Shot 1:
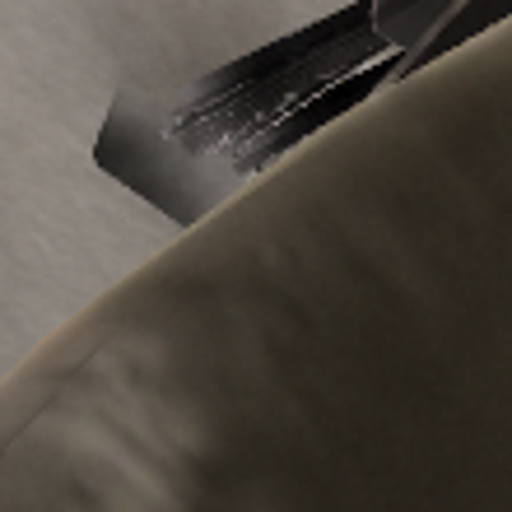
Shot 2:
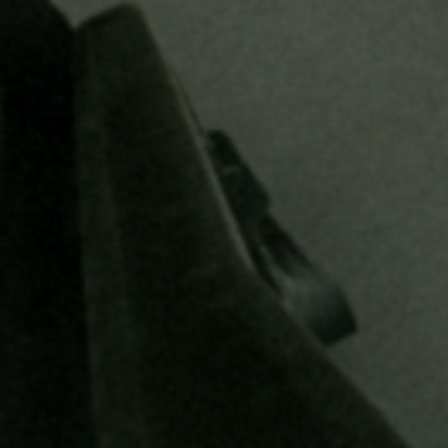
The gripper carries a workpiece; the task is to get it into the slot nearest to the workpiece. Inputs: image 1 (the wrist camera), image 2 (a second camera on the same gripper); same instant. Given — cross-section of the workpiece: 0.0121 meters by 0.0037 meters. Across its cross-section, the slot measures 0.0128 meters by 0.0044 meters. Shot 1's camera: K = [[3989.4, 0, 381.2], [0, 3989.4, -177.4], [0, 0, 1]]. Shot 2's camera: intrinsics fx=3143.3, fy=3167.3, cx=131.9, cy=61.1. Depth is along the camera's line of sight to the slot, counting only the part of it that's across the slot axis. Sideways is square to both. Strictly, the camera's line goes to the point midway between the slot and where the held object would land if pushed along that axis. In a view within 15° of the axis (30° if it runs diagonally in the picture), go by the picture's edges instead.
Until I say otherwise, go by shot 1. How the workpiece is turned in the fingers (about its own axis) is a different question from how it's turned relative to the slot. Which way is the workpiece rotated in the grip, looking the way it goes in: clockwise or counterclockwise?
counterclockwise
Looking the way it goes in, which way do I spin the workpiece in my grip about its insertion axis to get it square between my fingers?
Clockwise
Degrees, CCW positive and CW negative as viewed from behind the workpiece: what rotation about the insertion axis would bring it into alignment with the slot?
-10°
